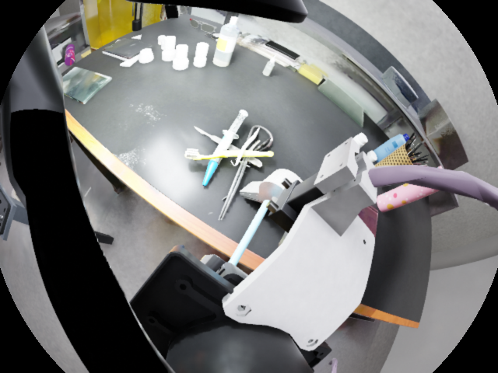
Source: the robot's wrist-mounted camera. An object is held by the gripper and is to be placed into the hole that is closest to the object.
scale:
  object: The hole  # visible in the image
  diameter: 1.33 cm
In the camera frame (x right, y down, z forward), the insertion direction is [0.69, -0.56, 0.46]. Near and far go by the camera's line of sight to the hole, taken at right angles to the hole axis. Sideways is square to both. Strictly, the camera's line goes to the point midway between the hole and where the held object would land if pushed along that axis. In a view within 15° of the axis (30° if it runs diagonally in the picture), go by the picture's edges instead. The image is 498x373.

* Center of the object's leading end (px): [267, 201]
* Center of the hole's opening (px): [276, 201]
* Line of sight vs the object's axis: 46 deg
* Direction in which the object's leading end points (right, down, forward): [0.42, -0.57, 0.71]
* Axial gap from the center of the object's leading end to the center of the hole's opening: 7 mm
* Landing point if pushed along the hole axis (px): [271, 198]
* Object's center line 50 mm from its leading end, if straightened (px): [238, 227]
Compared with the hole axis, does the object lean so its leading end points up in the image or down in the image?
Up
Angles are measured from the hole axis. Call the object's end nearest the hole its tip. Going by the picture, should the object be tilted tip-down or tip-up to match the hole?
tip-down
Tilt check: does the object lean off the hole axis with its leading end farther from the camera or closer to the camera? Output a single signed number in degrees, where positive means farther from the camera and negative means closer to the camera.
16
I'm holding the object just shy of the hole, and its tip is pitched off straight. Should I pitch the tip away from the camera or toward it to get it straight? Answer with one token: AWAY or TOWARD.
TOWARD
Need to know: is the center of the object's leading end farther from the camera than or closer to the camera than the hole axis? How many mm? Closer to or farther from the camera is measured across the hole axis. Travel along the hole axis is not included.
Unclear from this view: probably between 1 mm farther and 12 mm farther. I'd look again from closer, or from another side.
